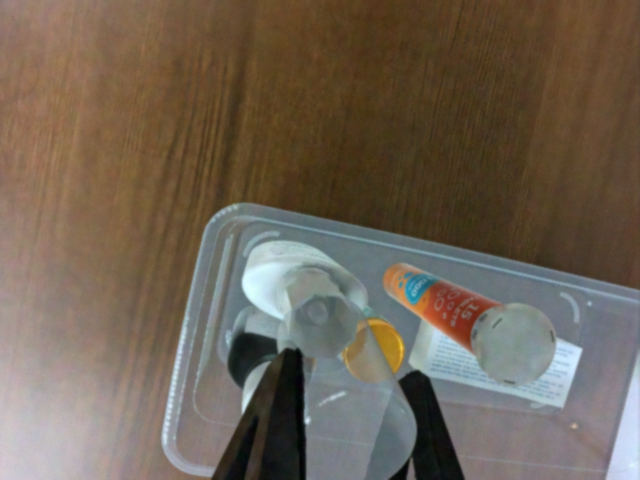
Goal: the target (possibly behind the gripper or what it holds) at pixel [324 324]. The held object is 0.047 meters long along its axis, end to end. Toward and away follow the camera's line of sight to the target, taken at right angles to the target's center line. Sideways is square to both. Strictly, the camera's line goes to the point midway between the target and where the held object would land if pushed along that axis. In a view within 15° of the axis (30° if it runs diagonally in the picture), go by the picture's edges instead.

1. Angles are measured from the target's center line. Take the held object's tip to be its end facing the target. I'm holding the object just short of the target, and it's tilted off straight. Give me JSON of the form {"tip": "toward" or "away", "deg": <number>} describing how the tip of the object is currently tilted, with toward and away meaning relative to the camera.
{"tip": "toward", "deg": 11}
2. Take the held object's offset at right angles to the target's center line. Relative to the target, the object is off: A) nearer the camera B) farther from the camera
B
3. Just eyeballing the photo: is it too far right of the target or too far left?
It's too far left.
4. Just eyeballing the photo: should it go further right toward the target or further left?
It should go further right.
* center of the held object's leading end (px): [323, 336]
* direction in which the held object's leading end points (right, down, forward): [-0.15, -0.30, 0.94]
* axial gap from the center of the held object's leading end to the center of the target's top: 5.7 mm
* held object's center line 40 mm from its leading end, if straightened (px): [350, 393]
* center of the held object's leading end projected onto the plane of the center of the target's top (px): [320, 330]
